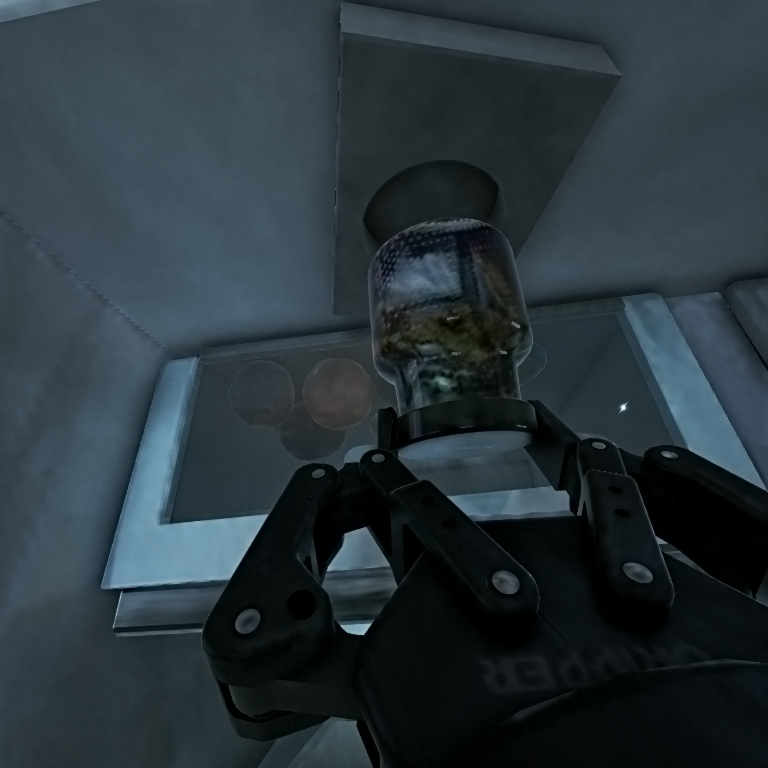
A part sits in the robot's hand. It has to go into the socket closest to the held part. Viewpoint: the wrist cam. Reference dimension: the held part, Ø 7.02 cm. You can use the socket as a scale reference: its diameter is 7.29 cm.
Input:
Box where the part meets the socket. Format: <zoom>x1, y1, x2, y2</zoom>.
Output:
<zoom>220, 160, 670, 610</zoom>
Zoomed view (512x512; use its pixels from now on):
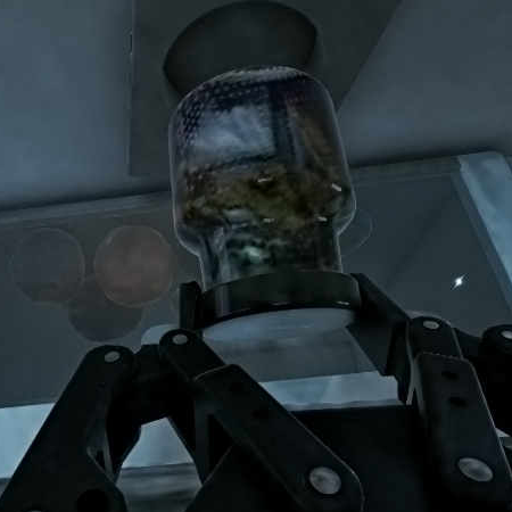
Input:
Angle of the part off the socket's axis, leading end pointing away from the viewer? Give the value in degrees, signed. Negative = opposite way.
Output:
-7
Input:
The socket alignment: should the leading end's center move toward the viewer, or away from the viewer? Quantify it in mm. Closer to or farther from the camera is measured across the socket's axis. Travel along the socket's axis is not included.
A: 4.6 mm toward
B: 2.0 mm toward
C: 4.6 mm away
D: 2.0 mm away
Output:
A
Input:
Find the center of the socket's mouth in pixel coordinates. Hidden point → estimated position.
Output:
[241, 80]
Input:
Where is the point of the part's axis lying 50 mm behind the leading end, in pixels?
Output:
[263, 226]
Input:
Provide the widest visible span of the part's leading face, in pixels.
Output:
159 px
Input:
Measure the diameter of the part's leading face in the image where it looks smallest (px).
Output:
98 px
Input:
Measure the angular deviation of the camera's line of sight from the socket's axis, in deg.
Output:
41°
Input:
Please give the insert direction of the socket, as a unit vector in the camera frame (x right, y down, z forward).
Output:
[-0.05, -0.88, 0.47]
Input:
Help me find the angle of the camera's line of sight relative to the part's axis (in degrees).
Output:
53°
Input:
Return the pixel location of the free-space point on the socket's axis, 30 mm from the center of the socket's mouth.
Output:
[249, 129]
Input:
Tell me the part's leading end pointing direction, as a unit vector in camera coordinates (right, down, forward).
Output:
[-0.07, -0.93, 0.36]
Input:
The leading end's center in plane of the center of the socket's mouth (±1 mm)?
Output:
no
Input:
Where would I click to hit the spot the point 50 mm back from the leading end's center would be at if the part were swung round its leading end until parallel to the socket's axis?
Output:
[263, 218]
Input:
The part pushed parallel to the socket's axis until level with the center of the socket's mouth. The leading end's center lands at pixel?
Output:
[242, 88]
